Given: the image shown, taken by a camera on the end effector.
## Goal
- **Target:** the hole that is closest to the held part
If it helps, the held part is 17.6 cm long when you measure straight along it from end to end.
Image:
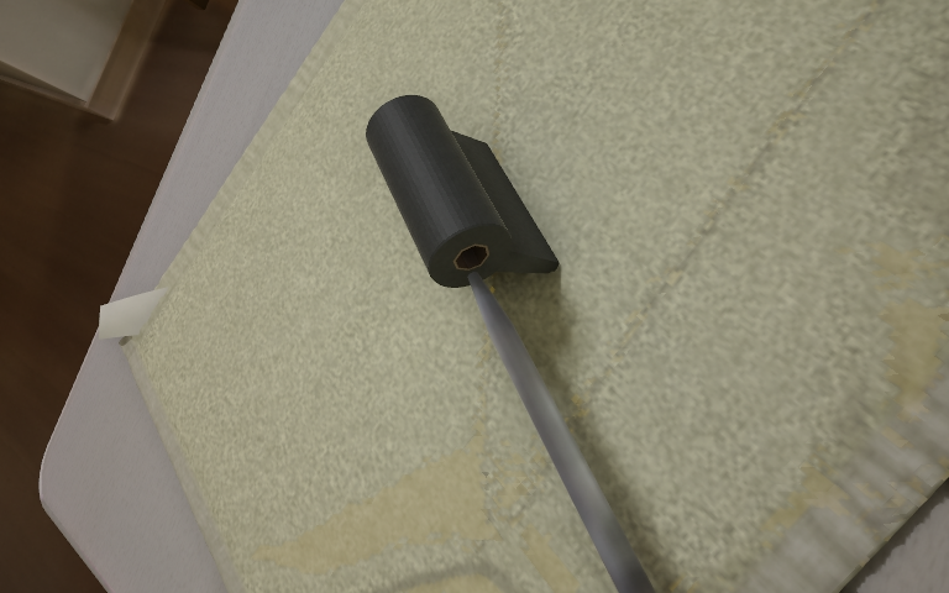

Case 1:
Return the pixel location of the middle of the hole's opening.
[471, 257]
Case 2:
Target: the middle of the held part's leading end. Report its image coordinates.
[472, 274]
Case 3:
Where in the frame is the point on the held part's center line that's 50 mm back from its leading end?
[563, 455]
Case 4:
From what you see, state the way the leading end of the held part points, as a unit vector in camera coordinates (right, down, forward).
[-0.37, -0.75, 0.55]
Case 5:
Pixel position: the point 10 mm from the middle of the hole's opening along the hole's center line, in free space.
[487, 289]
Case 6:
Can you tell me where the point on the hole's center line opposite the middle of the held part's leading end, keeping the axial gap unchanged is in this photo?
[474, 262]
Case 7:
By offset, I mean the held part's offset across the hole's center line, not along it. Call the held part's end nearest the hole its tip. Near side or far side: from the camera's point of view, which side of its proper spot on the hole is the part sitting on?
Far side
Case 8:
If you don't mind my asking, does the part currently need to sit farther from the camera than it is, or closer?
closer
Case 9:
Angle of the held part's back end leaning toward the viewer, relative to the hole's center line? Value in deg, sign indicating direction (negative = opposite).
0
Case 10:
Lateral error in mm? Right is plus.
-2 mm
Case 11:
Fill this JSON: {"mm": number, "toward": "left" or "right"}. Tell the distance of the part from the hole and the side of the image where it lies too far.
{"mm": 2, "toward": "left"}
